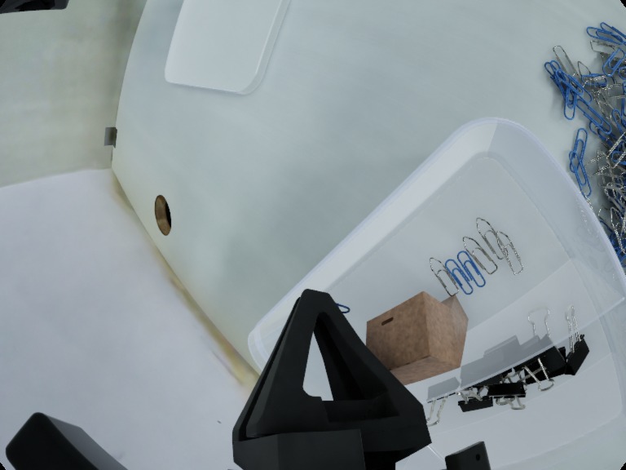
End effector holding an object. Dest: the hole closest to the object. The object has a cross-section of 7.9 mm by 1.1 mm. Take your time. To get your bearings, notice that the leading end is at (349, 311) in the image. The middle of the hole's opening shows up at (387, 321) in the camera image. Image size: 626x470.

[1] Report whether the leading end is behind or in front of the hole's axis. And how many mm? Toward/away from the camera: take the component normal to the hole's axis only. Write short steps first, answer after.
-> Leading end at (349, 311), hole at (387, 321)
Gap along the axis ≈ 20.2 mm
Pushed straight in, it lands at (375, 324)
Its miss has a component of 9.5 px away from the viewer
Scale that way ≈ 1.07 px/mm
Offset = 9.5 / 1.07 = 8.9 mm
Answer: 8.9 mm behind

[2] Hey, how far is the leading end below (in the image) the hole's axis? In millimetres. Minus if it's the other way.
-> +4.6
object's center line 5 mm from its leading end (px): (341, 309)
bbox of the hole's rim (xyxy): [381, 317, 393, 325]
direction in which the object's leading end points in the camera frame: [0.90, 0.37, 0.21]
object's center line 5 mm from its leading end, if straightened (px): (342, 308)
